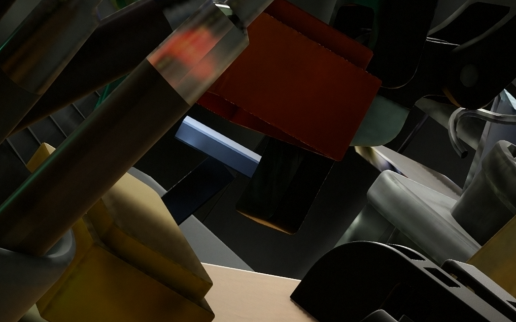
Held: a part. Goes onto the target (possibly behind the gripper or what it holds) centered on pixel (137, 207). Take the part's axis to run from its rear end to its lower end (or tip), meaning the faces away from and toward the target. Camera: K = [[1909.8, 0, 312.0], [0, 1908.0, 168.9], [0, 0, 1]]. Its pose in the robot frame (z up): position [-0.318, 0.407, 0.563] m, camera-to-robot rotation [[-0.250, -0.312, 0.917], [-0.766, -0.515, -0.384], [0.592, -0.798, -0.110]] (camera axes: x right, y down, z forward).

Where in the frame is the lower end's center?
(224, 109)

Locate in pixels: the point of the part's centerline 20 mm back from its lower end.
(267, 28)

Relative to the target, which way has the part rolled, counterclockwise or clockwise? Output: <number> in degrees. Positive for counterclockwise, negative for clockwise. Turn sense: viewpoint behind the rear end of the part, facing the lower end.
-1

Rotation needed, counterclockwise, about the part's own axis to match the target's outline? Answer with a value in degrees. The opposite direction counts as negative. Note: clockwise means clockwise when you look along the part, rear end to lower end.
+1

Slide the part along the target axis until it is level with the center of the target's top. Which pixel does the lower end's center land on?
(146, 215)

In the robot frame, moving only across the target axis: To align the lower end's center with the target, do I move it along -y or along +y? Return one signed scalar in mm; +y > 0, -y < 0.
+2

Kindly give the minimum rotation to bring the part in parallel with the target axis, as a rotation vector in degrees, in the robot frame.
[5, -12, 0]

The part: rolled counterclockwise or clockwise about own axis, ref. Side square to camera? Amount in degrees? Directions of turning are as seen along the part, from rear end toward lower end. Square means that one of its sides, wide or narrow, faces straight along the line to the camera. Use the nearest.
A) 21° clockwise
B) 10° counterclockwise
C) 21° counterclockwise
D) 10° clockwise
C

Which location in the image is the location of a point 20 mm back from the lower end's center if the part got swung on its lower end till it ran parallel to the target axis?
(278, 35)

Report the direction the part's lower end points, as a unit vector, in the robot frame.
[-0.21, -0.09, -0.97]

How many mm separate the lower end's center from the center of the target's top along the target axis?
29 mm

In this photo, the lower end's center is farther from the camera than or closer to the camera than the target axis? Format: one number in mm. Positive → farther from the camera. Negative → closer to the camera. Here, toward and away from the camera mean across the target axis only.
-2

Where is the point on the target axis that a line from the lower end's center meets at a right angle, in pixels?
(215, 101)

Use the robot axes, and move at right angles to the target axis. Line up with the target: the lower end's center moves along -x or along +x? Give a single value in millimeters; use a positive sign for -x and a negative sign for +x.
-2

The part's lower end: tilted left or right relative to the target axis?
Right

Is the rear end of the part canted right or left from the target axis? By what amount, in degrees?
Left, 9°

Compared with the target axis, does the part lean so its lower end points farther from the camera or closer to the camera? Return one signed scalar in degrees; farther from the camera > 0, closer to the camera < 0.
-10
